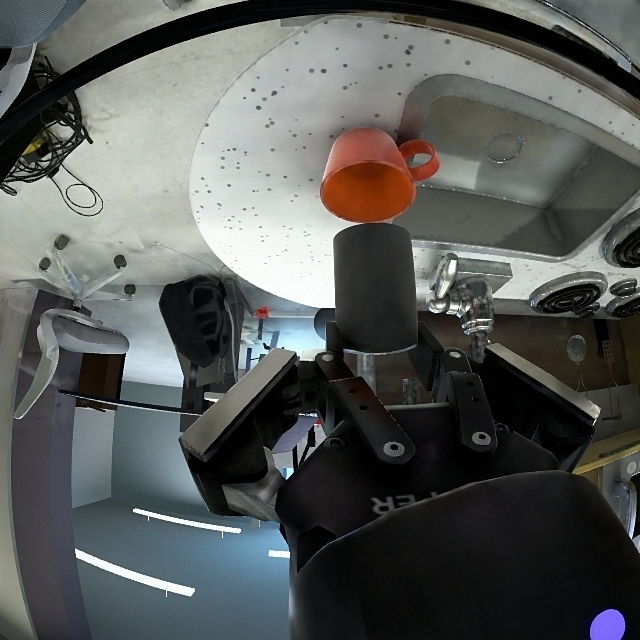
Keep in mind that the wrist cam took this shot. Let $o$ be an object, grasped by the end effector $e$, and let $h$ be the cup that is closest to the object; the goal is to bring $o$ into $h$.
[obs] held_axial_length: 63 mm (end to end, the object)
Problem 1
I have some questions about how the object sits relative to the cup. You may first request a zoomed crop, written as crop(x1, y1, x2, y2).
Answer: crop(200, 90, 520, 410)
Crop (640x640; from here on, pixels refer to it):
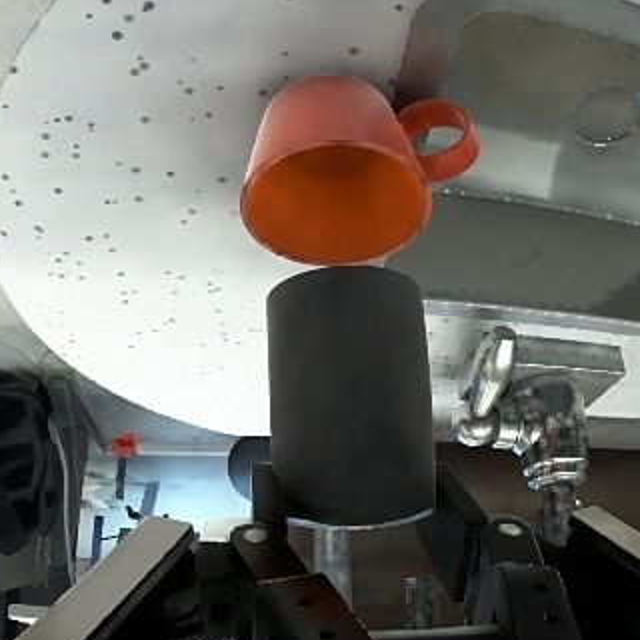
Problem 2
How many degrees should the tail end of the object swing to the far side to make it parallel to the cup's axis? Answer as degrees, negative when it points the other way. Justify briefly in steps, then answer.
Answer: If it were straight, the object would be seen about 56° from end-on
It's seen about 67° from end-on
Its tail end leans 67 - 56 = 11° to the far side, so its leading end points to the near side
So: -11
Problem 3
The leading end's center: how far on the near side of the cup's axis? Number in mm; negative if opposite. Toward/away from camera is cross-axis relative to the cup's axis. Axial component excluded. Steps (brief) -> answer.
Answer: Leading end at (343, 297), cup at (336, 210)
Gap along the axis ≈ 31.9 mm
Pushed straight in, it lands at (337, 212)
Its miss has a component of 1.5 px to the far side
Scale that way ≈ 2.17 px/mm
Offset = 1.5 / 2.17 = 0.7 mm
So: -0.7
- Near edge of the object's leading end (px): (341, 264)
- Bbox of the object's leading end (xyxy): [265, 263, 421, 325]
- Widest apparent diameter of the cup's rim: 177 px
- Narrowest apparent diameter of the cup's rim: 117 px
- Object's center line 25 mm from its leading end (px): (349, 384)
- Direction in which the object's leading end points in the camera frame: [-0.02, -0.99, 0.15]
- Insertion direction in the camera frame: [0.02, -0.94, 0.33]
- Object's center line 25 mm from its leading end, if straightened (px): (348, 378)
